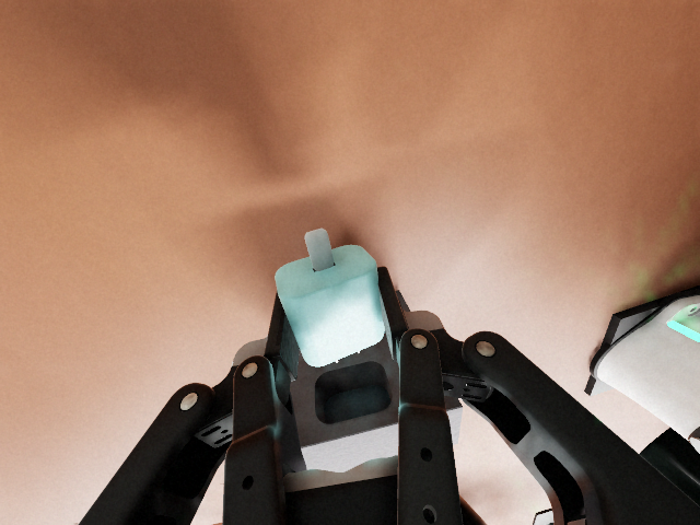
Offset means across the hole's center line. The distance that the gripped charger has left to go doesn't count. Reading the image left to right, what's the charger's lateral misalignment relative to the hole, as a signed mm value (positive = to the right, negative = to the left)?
+2.6 mm
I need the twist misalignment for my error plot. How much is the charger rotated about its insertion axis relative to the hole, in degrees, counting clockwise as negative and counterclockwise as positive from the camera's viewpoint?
11.8°
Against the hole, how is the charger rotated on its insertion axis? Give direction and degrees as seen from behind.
Anticlockwise 11.8°
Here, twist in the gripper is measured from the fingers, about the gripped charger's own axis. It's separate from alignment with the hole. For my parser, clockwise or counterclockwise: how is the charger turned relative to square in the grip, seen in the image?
counterclockwise
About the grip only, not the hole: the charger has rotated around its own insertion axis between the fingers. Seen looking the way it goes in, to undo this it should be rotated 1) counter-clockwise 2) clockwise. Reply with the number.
2
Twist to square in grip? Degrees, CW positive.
+16.0°
